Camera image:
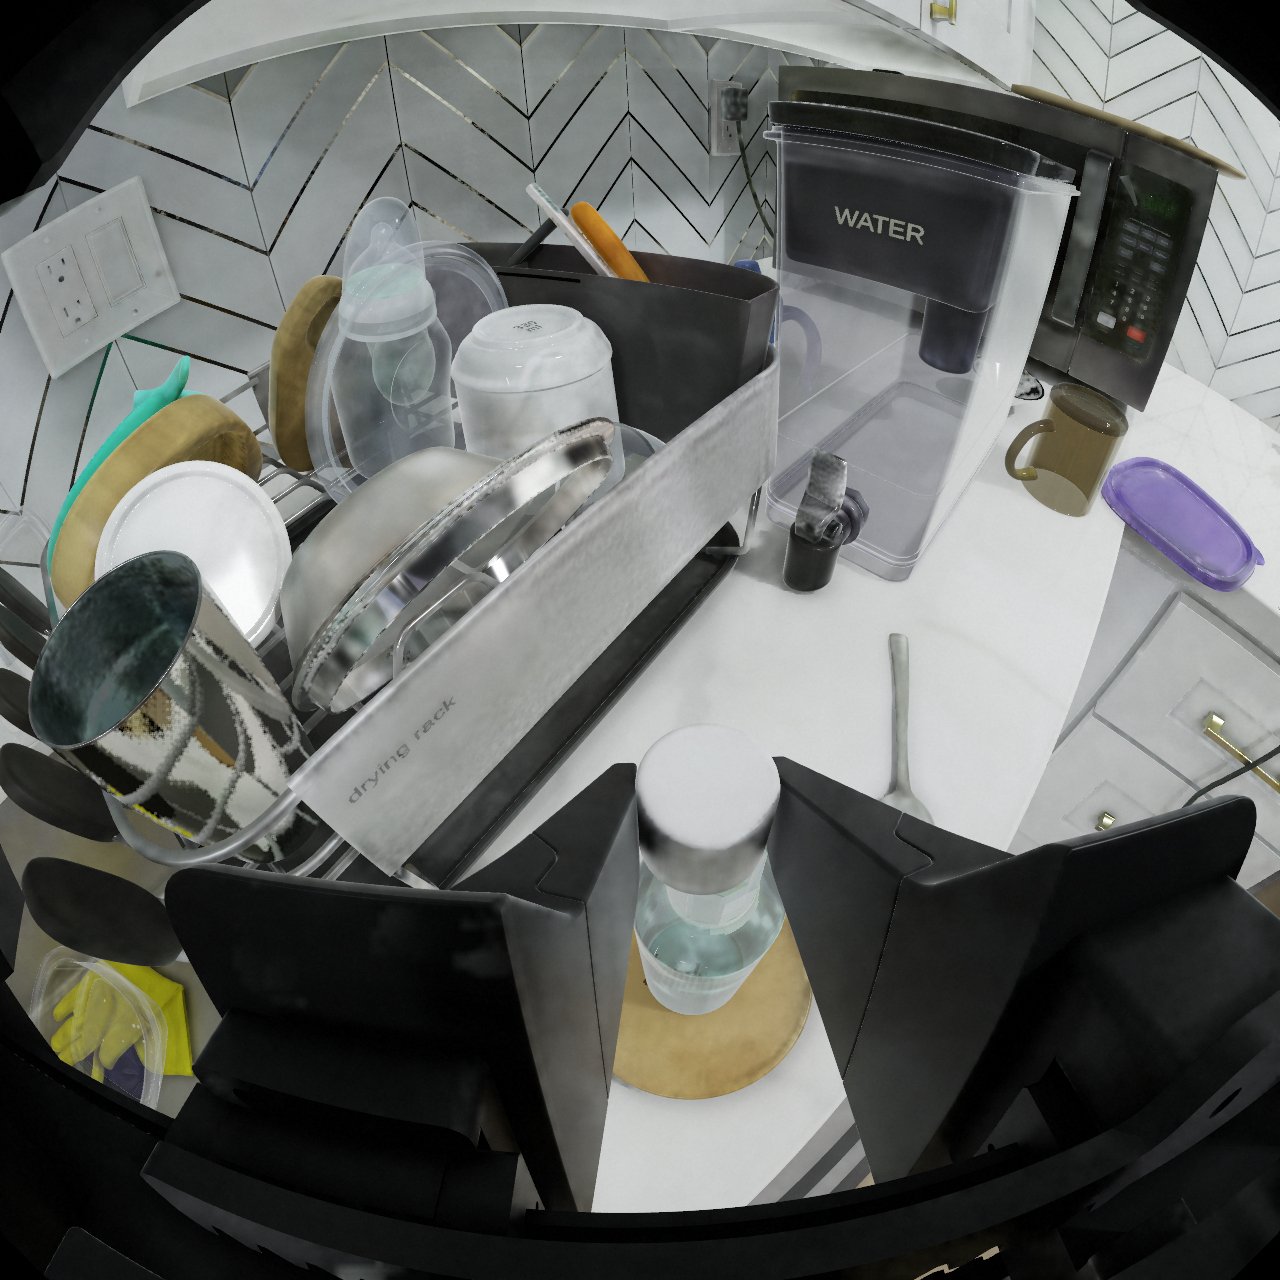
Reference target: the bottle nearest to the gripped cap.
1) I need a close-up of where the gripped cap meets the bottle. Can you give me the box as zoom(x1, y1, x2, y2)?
zoom(580, 710, 820, 950)
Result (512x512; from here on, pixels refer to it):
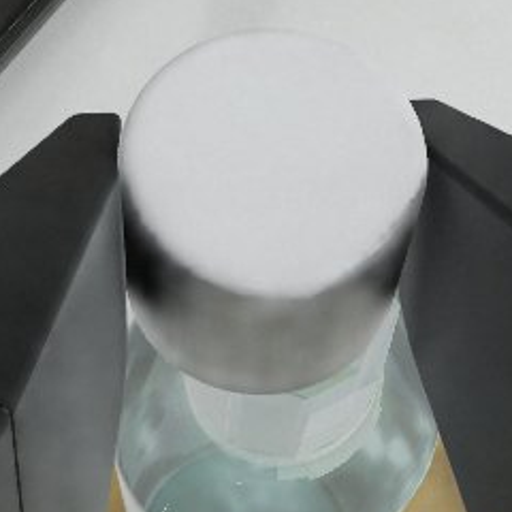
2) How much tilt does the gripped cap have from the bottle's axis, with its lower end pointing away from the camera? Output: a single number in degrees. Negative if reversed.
-3
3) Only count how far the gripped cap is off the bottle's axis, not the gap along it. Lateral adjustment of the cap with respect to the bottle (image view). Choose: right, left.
Right
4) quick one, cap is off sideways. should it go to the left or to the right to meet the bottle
to the right
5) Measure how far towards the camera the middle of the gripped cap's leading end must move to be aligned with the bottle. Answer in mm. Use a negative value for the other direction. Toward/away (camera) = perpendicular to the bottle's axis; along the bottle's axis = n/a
2.3
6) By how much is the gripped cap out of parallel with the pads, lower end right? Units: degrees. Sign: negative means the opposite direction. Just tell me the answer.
1
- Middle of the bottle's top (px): (298, 316)
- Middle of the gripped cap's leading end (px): (260, 271)
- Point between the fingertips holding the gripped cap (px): (232, 168)
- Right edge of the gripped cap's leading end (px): (393, 290)
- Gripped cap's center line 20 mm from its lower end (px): (273, 156)
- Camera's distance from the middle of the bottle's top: 11.4 cm
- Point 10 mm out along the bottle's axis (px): (307, 276)
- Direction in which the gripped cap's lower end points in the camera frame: [0.04, 0.69, 0.73]
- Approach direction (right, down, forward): [0.04, 0.64, 0.77]
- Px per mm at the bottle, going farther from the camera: 10.7
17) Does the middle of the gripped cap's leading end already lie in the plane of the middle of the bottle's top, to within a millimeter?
No
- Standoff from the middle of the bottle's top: 3.5 mm
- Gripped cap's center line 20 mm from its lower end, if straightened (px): (273, 171)
